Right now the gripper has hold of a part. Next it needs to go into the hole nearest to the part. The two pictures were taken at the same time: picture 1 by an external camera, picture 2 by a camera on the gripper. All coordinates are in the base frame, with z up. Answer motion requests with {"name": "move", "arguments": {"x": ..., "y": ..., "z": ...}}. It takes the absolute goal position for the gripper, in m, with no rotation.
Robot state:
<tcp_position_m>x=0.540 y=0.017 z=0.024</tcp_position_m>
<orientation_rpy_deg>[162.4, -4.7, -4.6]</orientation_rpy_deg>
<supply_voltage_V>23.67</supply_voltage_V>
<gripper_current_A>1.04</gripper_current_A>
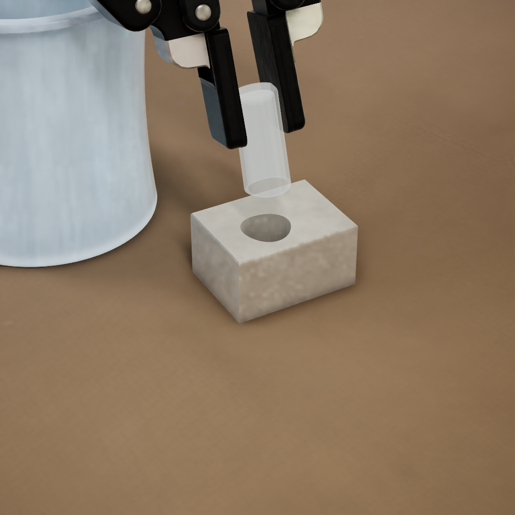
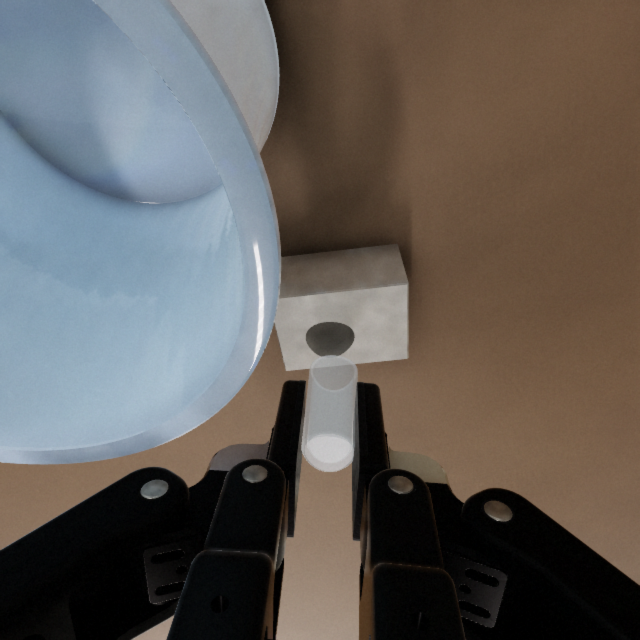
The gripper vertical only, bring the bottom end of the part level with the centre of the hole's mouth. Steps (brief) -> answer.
Now at x=0.540 y=0.017 z=0.024
Move by x=0.000 y=0.000 z=-0.016
x: 0.540 + 0.000 = 0.540
y: 0.017 + 0.000 = 0.017
z: 0.024 - 0.016 = 0.008
=> {"name": "move", "arguments": {"x": 0.540, "y": 0.017, "z": 0.008}}
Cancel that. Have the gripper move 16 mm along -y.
{"name": "move", "arguments": {"x": 0.540, "y": 0.001, "z": 0.024}}
